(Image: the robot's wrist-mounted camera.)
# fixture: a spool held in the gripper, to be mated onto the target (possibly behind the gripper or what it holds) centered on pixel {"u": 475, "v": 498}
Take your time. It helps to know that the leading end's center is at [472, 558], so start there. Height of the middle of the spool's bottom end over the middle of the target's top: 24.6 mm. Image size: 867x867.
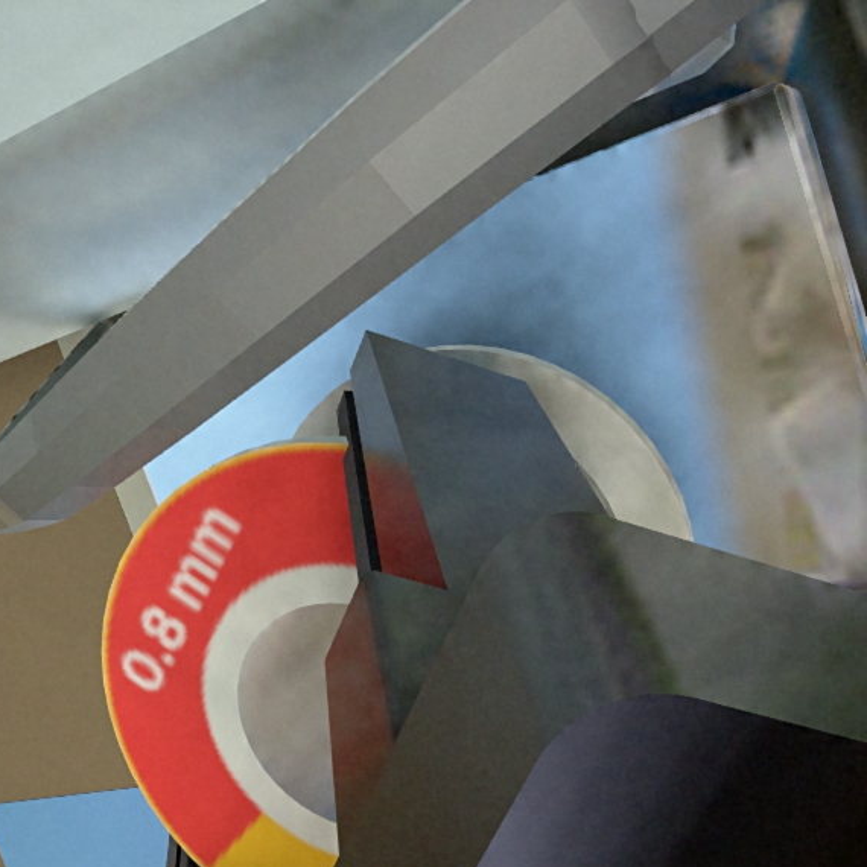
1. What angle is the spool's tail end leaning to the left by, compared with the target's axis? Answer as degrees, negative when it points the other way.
-3
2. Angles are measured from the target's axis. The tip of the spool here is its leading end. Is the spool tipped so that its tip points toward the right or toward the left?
Its tip points toward the left.
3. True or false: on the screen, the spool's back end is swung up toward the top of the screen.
False
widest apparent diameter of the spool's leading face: 437 px
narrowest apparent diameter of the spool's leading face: 386 px
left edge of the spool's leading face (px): [275, 534]
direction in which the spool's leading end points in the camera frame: [0.34, -0.31, 0.89]
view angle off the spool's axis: 27°
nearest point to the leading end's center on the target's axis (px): [407, 556]
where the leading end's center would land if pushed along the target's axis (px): [533, 499]
